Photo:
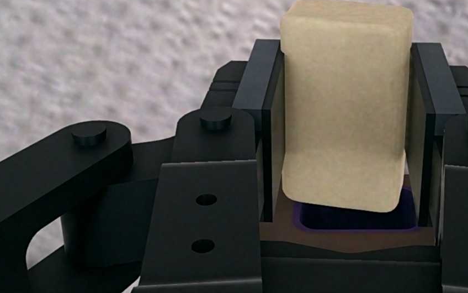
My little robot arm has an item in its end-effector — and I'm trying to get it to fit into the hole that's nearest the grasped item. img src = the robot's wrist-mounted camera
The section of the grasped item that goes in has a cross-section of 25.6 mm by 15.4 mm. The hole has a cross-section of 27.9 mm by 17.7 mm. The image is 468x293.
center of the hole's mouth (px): (359, 207)
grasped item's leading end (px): (343, 191)
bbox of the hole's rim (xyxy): [299, 187, 419, 229]
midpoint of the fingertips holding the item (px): (347, 96)
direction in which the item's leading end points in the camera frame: [-0.01, 0.92, 0.40]
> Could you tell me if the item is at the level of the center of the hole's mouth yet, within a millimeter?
no
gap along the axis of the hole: 0.0101 m
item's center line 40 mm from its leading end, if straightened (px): (342, 17)
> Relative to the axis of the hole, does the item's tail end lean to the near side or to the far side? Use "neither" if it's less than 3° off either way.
neither
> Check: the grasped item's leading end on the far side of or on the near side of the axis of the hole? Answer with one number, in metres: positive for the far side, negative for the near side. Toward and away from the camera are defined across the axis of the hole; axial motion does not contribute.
-0.0089
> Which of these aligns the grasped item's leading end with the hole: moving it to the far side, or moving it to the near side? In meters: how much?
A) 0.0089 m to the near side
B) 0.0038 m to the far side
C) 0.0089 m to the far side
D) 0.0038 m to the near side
C
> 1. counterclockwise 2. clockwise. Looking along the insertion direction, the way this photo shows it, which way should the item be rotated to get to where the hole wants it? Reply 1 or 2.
1
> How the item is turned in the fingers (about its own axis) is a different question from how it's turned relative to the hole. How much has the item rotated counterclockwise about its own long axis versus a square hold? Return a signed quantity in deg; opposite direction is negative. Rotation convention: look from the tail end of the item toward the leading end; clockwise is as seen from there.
-11.4
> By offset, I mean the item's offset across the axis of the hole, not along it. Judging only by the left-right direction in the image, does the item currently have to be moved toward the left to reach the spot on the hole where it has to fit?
No
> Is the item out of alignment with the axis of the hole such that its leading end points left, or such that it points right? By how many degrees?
left, 1.3°
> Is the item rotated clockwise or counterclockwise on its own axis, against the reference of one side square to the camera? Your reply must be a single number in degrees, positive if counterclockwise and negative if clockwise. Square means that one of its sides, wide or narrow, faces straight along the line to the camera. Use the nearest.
-10.9
